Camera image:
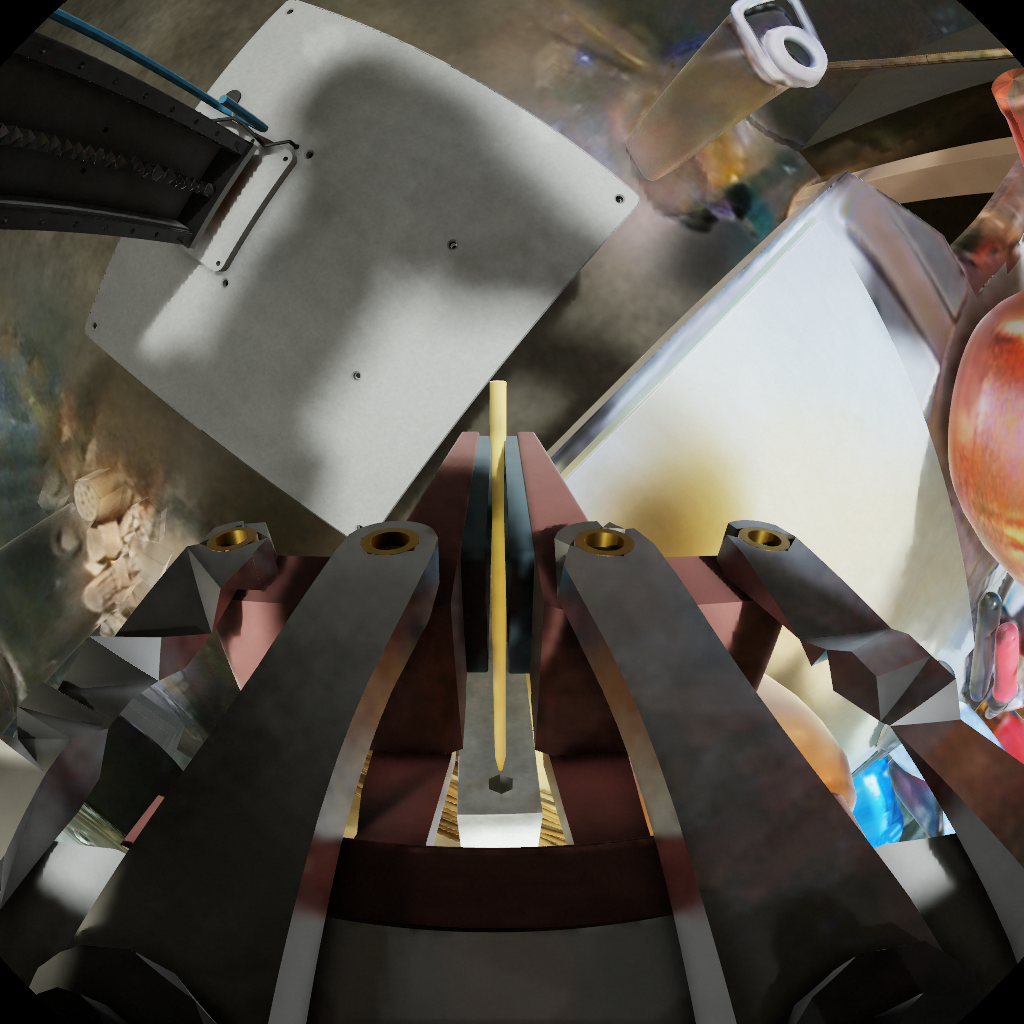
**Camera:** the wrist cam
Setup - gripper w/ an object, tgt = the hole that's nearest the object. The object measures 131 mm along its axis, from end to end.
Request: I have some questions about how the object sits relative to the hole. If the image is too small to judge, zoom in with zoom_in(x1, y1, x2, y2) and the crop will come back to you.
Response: zoom_in(440, 700, 560, 820)
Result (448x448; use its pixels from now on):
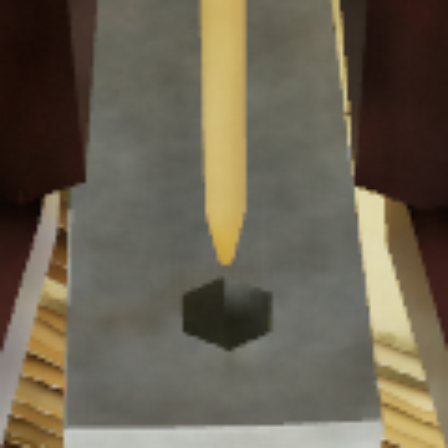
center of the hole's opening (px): (227, 312)
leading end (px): (225, 259)
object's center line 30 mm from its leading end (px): (223, 58)
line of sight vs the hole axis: 34°
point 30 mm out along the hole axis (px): (229, 120)
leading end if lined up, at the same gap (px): (227, 299)
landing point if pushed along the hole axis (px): (225, 272)
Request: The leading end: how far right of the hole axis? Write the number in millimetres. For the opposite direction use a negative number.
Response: -0.2
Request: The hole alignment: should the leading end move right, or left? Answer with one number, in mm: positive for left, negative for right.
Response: -0.2
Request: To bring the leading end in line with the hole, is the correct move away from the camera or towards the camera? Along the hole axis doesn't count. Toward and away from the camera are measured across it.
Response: towards
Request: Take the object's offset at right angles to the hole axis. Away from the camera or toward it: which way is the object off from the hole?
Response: away
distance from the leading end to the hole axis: 5.0 mm
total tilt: 1°
